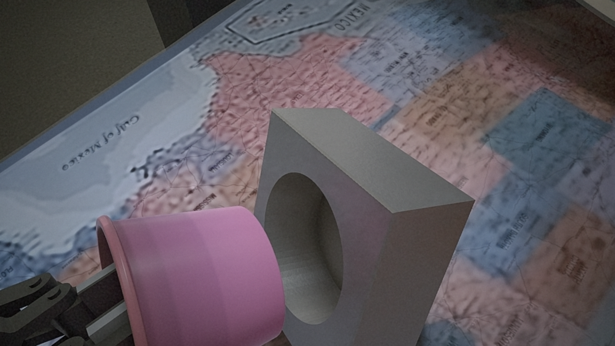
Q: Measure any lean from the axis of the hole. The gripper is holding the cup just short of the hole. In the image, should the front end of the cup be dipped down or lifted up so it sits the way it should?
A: down
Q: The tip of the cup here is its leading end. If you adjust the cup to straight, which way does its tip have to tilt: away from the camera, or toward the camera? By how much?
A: Away from the camera, 3.6 degrees
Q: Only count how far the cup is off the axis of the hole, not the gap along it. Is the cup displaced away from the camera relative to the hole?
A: Yes
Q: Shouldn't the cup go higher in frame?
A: Yes
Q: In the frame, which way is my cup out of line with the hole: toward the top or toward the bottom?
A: bottom
